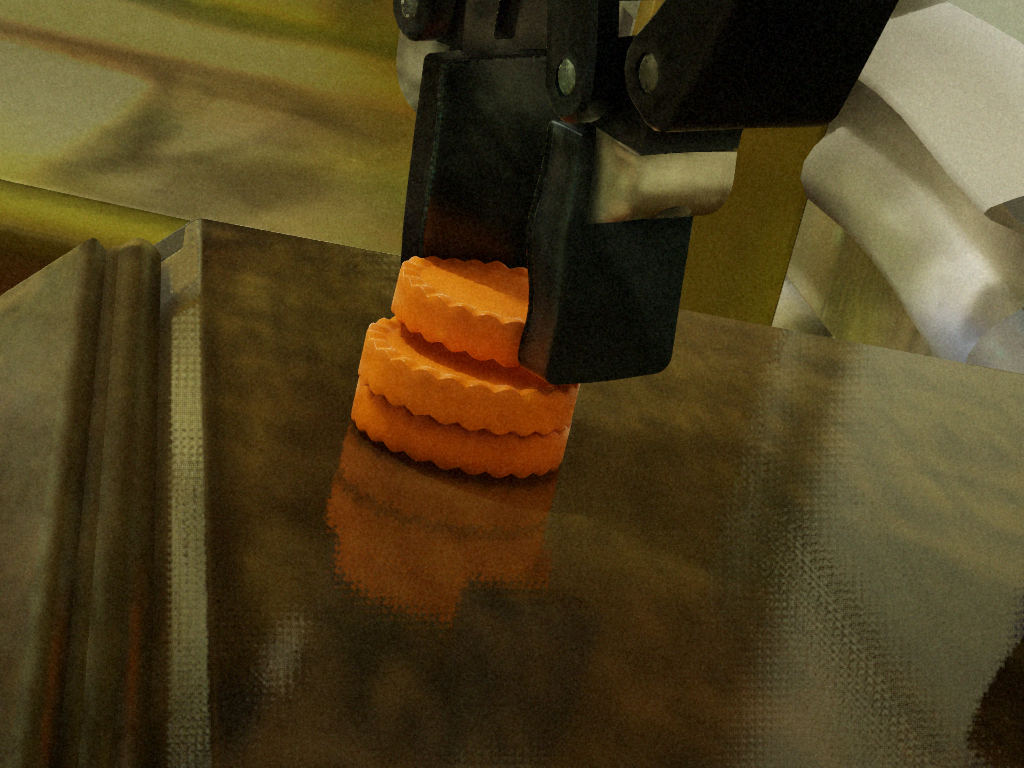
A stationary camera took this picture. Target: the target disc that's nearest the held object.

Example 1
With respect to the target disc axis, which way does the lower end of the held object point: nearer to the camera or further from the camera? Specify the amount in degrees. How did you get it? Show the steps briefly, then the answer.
Lower end at (496, 334)
10 mm back along its center line: (512, 270)
If it were straight, that would be at (511, 270)
The difference has a component of 0.0 px further from the camera
At about 1.67 px/mm, that's 0.0 / 1.67 = 0.0 mm
Its top leans asin(0.0 / 10) = 0° that way
=> 0°
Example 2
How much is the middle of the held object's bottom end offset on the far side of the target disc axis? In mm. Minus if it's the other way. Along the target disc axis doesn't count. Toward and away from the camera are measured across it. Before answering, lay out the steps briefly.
Lower end at (496, 334), target disc at (475, 351)
Gap along the axis ≈ 1.6 mm
Pushed straight on, it lands at (493, 344)
Its miss has a component of 11.0 px further from the camera
Scale that way ≈ 1.87 px/mm
Offset = 11.0 / 1.87 = 5.9 mm
=> 5.9
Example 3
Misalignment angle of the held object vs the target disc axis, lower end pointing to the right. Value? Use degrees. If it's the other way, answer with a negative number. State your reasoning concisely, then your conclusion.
Lower end at (496, 334)
10 mm back along its center line: (512, 270)
If it were straight, that would be at (511, 270)
The difference has a component of 1.4 px to the right
At about 6.87 px/mm, that's 1.4 / 6.87 = 0.2 mm
Its top leans asin(0.2 / 10) = 1° that way, so its lower end points to the left
=> -1
